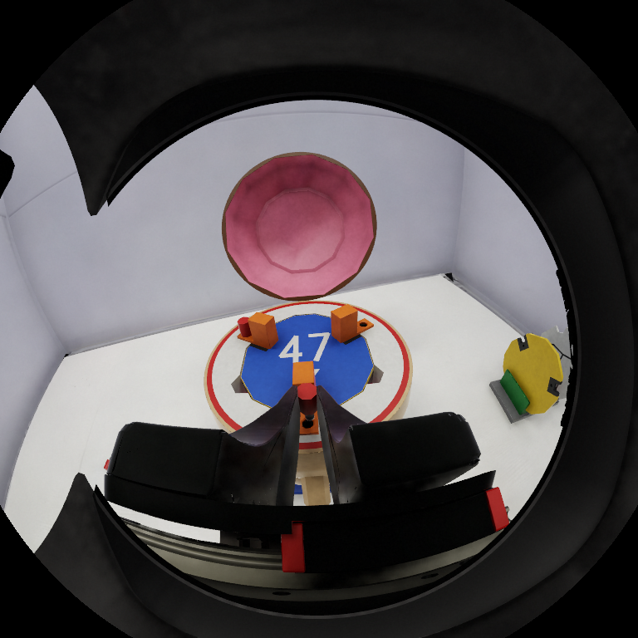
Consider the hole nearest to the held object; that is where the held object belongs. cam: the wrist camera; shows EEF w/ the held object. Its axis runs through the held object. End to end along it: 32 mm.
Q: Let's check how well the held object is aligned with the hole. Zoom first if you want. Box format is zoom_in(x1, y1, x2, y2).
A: zoom_in(250, 350, 350, 450)
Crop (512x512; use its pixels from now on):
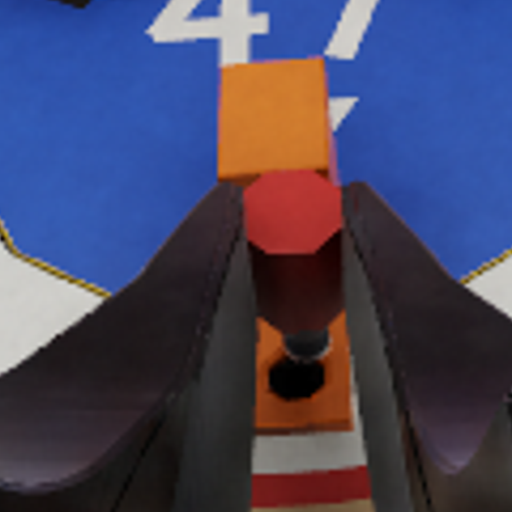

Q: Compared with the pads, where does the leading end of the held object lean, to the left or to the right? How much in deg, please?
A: 0 degrees
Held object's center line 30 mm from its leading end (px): [290, 218]
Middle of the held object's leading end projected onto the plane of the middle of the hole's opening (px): [312, 374]
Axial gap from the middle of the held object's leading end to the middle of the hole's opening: 0.48 cm
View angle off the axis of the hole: 32 degrees
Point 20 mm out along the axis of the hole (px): [279, 288]
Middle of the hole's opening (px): [295, 373]
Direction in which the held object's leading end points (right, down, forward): [0.04, 0.81, 0.59]

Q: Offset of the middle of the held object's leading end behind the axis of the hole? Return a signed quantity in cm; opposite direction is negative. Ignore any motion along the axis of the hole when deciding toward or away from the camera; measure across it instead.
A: -0.07
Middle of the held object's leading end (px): [308, 355]
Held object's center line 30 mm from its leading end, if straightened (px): [285, 214]
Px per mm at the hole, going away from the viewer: 6.3
